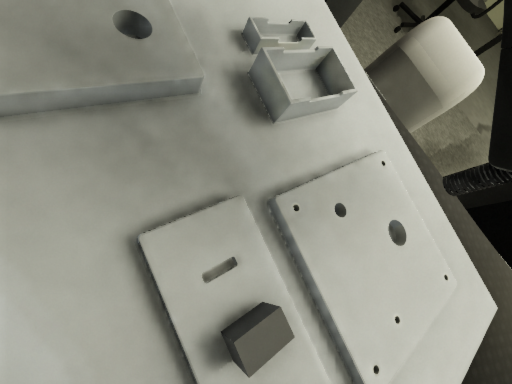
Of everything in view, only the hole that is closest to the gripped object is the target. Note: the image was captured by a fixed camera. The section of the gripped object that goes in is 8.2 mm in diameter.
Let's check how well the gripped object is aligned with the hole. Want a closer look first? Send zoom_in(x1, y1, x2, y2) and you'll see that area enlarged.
zoom_in(222, 50, 512, 340)
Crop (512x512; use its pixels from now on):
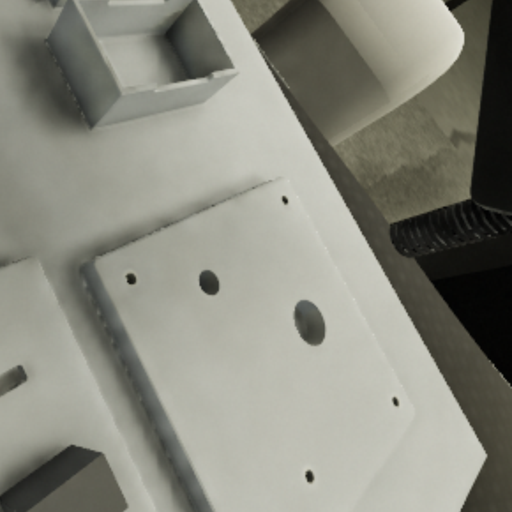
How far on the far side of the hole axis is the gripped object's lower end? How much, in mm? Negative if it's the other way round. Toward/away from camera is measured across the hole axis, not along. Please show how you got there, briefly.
Leading end at (400, 241), hole at (209, 282)
Gap along the axis ≈ 54.9 mm
Pushed straight in, it lands at (217, 291)
Its miss has a component of 4.6 px farther from the camera
Scale that way ≈ 2.11 px/mm
Offset = 4.6 / 2.11 = 2.2 mm
Answer: 2.2
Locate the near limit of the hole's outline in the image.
(200, 285)
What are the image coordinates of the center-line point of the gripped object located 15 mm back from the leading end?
(488, 216)
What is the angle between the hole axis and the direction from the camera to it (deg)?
47°
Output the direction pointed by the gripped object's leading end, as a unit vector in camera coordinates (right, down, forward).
[-0.41, 0.30, 0.86]
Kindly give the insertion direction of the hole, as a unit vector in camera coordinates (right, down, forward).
[-0.41, 0.29, 0.86]
